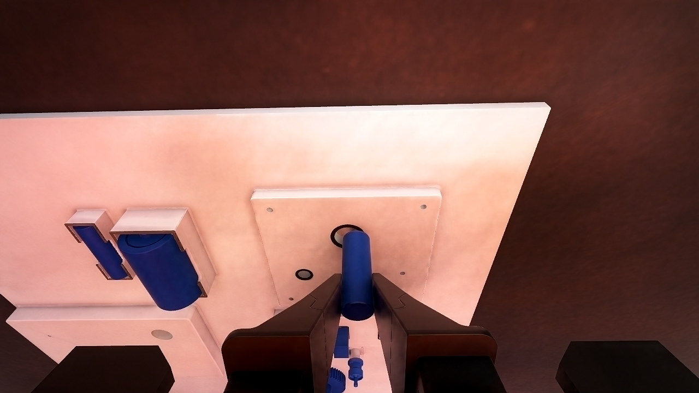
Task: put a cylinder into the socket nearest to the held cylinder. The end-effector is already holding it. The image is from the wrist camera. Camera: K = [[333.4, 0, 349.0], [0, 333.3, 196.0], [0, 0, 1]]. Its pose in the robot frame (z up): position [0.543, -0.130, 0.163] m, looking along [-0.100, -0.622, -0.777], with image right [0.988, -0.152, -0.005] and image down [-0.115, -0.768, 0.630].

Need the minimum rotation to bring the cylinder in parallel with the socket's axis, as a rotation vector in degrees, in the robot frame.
[1, 0, 0]
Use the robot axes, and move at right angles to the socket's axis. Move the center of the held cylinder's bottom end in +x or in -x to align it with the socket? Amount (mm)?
-x, 6.0 mm
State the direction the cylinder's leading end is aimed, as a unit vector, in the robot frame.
[-0.01, -0.01, -1.00]
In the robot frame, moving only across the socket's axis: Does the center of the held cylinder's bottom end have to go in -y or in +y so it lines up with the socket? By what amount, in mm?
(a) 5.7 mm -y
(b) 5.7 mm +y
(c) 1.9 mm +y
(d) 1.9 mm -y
a
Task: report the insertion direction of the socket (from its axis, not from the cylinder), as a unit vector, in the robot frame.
[0.00, 0.00, -1.00]
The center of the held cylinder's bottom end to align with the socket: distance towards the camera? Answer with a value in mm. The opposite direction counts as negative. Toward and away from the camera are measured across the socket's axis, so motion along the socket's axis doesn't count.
-6.5
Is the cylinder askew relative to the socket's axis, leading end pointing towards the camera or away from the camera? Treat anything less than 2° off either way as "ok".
ok
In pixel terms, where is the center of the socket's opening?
[347, 237]
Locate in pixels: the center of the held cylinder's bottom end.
[356, 239]
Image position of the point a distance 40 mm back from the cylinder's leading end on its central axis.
[357, 296]
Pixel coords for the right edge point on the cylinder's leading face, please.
[369, 239]
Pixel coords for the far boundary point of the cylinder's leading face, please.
[356, 249]
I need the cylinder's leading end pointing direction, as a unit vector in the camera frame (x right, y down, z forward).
[0.00, -0.62, 0.78]
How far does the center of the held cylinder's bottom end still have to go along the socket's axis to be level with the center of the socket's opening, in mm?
8.5 mm
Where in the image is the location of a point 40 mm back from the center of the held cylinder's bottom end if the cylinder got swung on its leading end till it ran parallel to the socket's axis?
[357, 297]
